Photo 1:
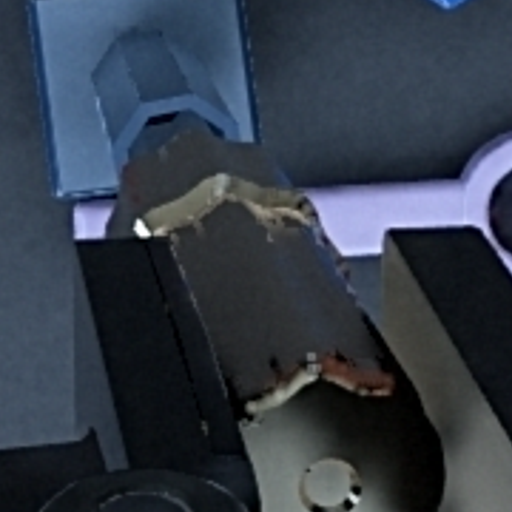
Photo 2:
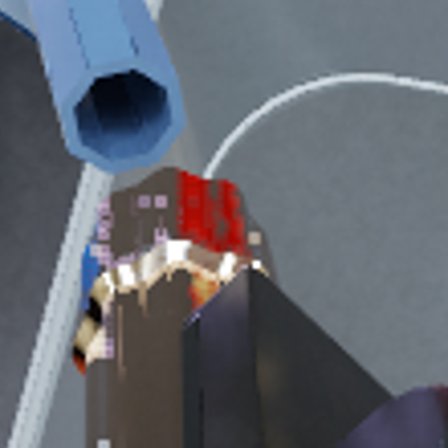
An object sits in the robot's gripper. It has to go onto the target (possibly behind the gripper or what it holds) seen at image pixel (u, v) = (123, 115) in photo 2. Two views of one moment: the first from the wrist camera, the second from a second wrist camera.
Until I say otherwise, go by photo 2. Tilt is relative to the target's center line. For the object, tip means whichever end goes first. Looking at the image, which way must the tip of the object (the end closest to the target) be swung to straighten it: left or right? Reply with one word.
left
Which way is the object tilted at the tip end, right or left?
Right
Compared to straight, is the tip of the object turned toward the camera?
No
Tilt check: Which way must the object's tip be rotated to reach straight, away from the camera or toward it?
The tip must be rotated 4° toward the camera.
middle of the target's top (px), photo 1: (179, 160)
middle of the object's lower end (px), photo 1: (201, 222)
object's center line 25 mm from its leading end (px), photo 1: (252, 328)
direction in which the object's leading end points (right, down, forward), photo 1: [-0.01, -0.15, 0.99]
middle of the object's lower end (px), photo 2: (175, 252)
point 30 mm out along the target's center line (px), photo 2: (173, 259)
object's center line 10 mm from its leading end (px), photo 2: (180, 307)
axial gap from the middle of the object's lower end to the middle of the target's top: 0.029 m
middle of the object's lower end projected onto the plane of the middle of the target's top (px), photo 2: (126, 113)
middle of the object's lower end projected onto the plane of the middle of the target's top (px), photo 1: (175, 160)
